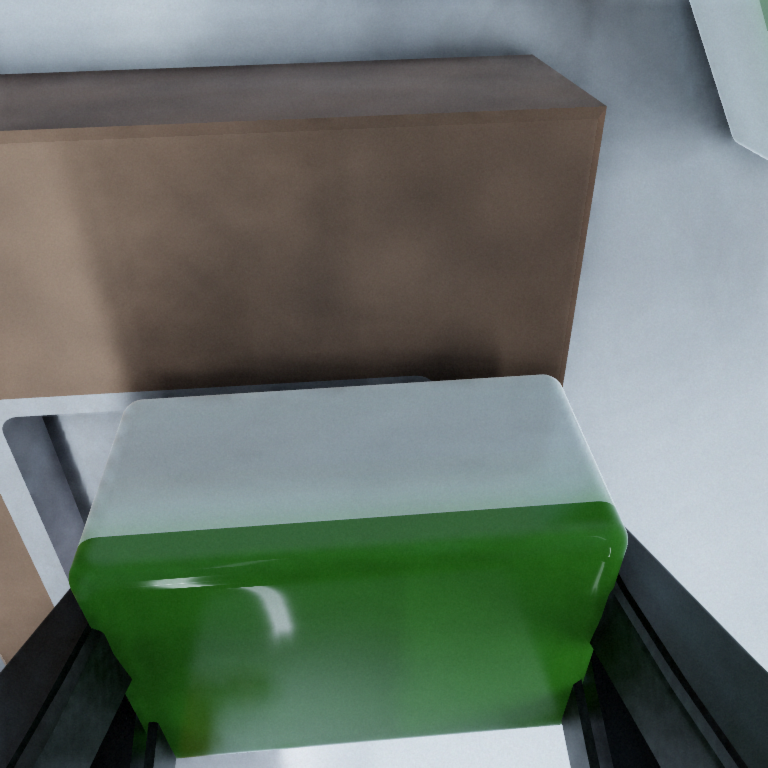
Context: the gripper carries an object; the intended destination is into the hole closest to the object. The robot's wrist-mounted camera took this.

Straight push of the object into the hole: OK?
No. Swing the object's tail end 4° towards the camera, pivoting on its leading end. Move the object 17 mm left and 11 mm away from the camera. Then guide it straight in.

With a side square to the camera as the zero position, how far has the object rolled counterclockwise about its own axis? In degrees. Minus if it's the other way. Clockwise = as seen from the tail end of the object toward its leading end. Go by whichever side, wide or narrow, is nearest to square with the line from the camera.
1
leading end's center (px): (352, 486)
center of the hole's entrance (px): (227, 511)
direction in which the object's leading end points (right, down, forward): [-0.08, -0.62, 0.78]
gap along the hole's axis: 5 mm
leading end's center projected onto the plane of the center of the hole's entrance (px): (350, 461)
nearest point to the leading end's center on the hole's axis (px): (223, 536)
